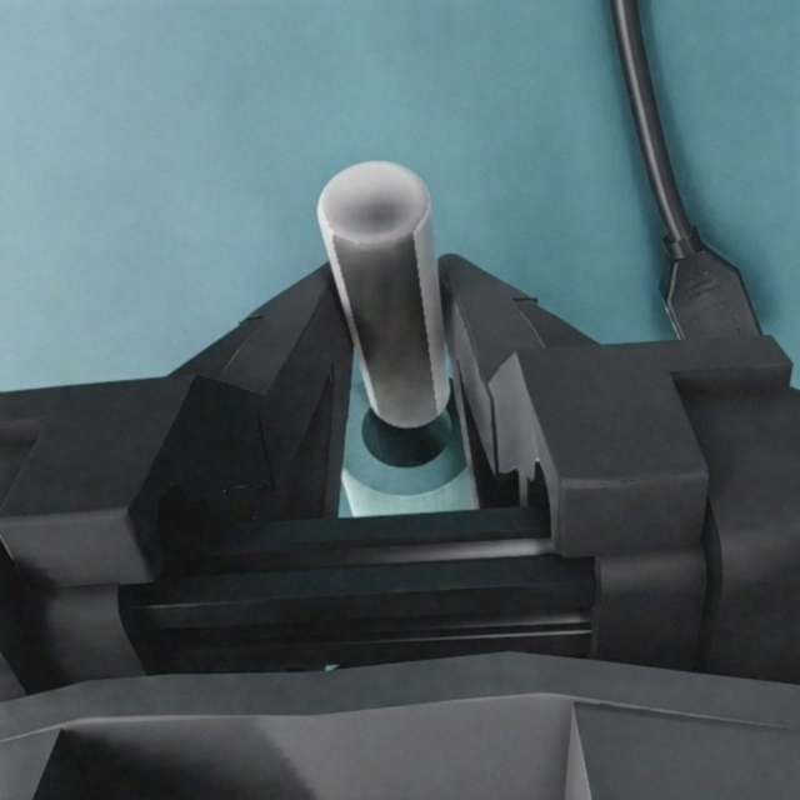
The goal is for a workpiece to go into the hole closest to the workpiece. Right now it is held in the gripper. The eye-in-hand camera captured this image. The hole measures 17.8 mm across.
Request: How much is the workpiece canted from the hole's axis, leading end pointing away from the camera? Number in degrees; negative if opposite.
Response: 3

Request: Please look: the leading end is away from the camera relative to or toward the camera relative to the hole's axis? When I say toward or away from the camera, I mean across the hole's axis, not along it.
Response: away
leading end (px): (409, 395)
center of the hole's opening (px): (406, 428)
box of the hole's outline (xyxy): [361, 390, 451, 468]
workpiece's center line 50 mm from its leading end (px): (382, 237)
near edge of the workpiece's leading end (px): (414, 430)
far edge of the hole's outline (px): (401, 390)
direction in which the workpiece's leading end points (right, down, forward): [0.09, 0.46, 0.88]
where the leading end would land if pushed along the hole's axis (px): (410, 398)
